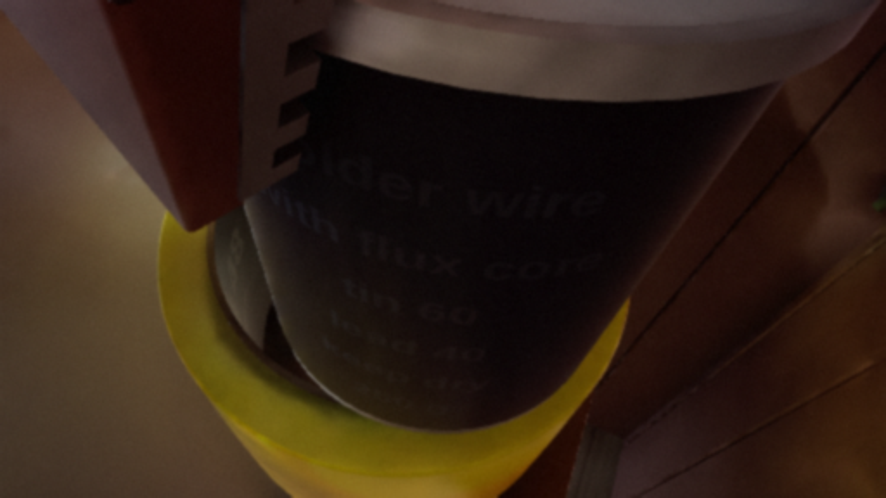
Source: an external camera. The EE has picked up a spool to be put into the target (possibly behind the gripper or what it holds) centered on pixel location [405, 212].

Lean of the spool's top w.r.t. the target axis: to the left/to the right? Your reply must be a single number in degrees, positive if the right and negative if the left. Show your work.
Leading end at (439, 276)
30 mm back along its center line: (462, 134)
If it were straight, that would be at (458, 136)
The difference has a component of 4.2 px to the right
At about 8.44 px/mm, that's 4.2 / 8.44 = 0.5 mm
Its top leans asin(0.5 / 30) = 1° that way, so its leading end points to the left
Answer: 1

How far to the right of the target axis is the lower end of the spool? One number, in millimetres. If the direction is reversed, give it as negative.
7.2

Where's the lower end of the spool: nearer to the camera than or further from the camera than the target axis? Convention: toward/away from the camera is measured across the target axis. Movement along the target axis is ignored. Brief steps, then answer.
Leading end at (439, 276), target at (405, 212)
Gap along the axis ≈ 11.9 mm
Pushed straight in, it lands at (434, 312)
Its miss has a component of 97.2 px nearer to the camera
Scale that way ≈ 4.15 px/mm
Offset = 97.2 / 4.15 = 23.4 mm
Answer: Nearer
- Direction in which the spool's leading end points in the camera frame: [-0.10, 0.60, 0.79]
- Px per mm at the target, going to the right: 4.8
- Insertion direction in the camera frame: [-0.08, 0.60, 0.80]
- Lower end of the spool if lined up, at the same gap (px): (406, 171)
